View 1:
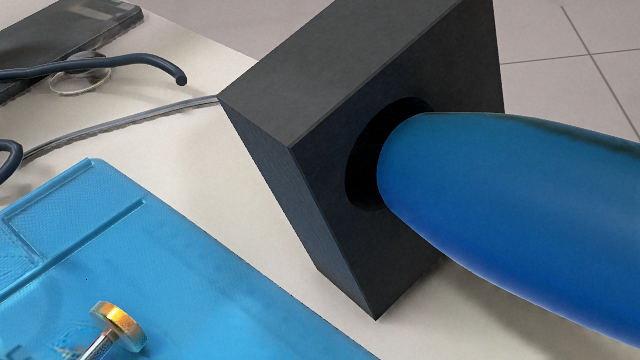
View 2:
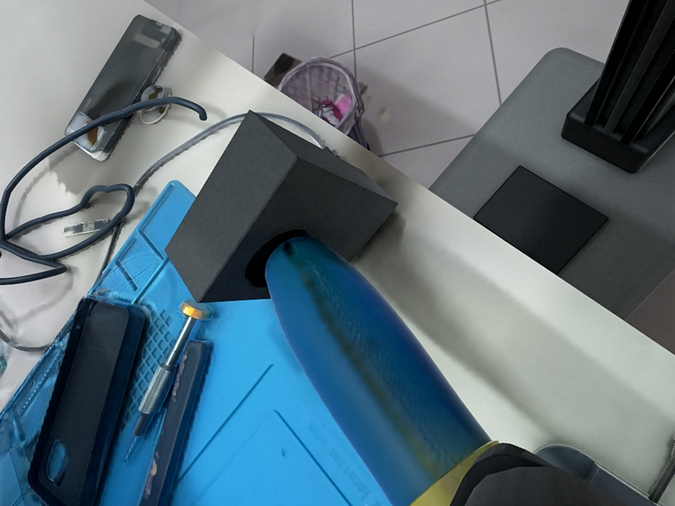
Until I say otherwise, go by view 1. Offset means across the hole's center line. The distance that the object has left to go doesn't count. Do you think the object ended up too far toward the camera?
No
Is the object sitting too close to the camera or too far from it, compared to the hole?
Too far
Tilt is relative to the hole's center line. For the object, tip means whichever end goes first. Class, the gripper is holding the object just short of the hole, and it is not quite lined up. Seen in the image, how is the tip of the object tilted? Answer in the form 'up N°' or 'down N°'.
down 8°
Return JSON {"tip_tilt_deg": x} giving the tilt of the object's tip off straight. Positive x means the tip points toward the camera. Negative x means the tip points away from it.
{"tip_tilt_deg": -11}
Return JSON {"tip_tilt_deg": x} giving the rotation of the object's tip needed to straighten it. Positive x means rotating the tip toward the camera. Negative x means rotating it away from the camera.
{"tip_tilt_deg": 11}
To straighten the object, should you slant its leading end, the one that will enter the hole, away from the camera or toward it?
toward
